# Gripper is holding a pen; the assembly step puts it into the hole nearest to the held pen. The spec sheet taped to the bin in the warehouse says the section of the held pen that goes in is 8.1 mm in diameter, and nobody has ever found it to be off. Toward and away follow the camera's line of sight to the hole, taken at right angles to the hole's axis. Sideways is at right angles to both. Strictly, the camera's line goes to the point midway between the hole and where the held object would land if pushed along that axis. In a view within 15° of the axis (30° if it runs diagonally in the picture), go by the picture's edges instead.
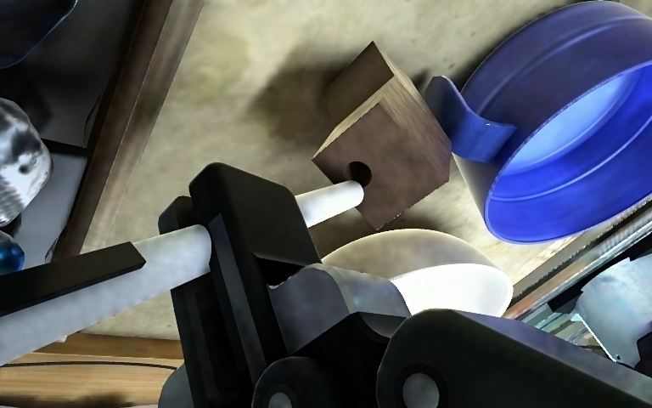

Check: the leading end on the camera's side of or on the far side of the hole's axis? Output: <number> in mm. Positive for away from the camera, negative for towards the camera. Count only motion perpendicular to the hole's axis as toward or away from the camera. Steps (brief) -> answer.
Leading end at [352, 193], hole at [357, 174]
Gap along the axis ≈ 3.8 mm
Pushed straight in, it lands at [355, 188]
Its miss has a component of 12.8 px away from the camera
Scale that way ≈ 2.85 px/mm
Offset = 12.8 / 2.85 = 4.5 mm
So: 4.5
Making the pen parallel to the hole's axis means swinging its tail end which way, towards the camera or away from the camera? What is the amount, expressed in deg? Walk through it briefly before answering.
Leading end at [352, 193]
50 mm back along its center line: [275, 221]
If it were straight, that would be at [306, 289]
The difference has a component of 39.4 px towards the camera
At about 3.66 px/mm, that's 39.4 / 3.66 = 10.8 mm
Its tail end leans asin(10.8 / 50) = 12° that way, so its leading end points away from the camera
So: away, 12 degrees
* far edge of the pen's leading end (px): [346, 204]
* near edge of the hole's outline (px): [363, 162]
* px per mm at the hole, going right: 3.2
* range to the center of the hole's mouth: 15.0 cm
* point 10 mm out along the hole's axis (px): [350, 188]
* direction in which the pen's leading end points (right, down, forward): [0.38, -0.14, 0.91]
